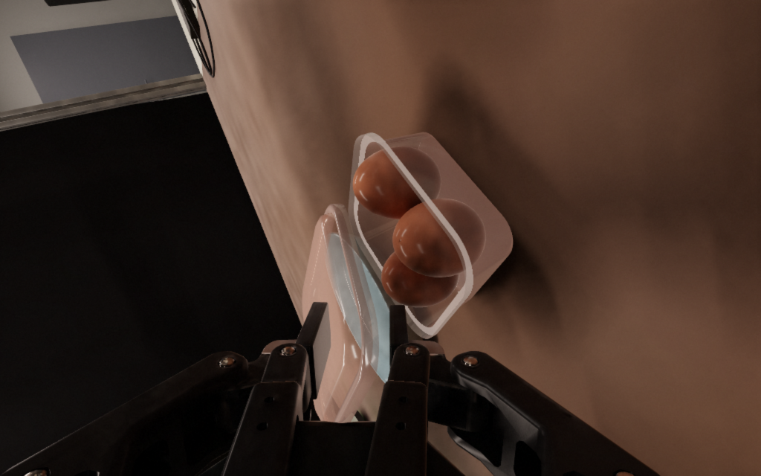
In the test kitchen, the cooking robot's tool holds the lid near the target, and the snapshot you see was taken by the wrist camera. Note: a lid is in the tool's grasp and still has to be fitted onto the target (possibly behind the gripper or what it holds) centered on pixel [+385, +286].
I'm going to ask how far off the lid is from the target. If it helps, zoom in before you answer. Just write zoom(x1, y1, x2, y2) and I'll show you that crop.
zoom(110, 146, 440, 476)
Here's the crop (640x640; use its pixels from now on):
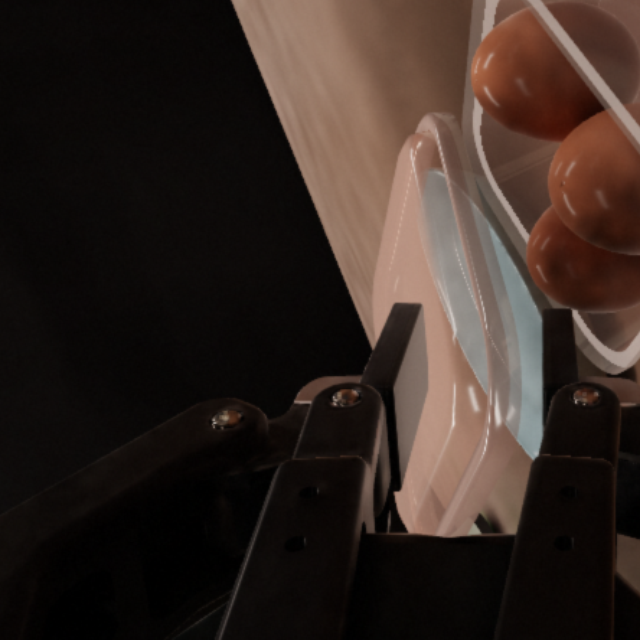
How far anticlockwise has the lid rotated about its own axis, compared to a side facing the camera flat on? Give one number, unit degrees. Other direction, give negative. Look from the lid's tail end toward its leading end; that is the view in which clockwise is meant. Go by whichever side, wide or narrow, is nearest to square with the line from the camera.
+33.0
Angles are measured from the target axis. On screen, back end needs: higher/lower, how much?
Lower, 21.8°
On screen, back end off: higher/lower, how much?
Higher, 21.8°
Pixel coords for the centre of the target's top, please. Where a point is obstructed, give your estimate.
[534, 273]
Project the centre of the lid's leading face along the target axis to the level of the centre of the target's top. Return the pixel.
[533, 283]
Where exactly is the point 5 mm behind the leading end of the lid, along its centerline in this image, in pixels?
[427, 328]
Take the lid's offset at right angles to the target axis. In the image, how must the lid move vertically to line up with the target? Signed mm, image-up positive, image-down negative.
+3 mm
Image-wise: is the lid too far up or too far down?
Too far down
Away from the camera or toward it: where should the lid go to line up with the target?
Toward it
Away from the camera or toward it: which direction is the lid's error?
Away from the camera.
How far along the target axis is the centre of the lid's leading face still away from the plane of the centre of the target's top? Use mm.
31 mm
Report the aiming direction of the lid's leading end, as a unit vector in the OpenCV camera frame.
[0.93, 0.02, 0.36]
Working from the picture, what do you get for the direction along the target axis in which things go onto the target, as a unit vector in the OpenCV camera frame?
[0.86, -0.36, 0.37]
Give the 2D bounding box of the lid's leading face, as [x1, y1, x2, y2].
[396, 79, 539, 579]
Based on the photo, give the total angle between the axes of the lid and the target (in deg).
22.3
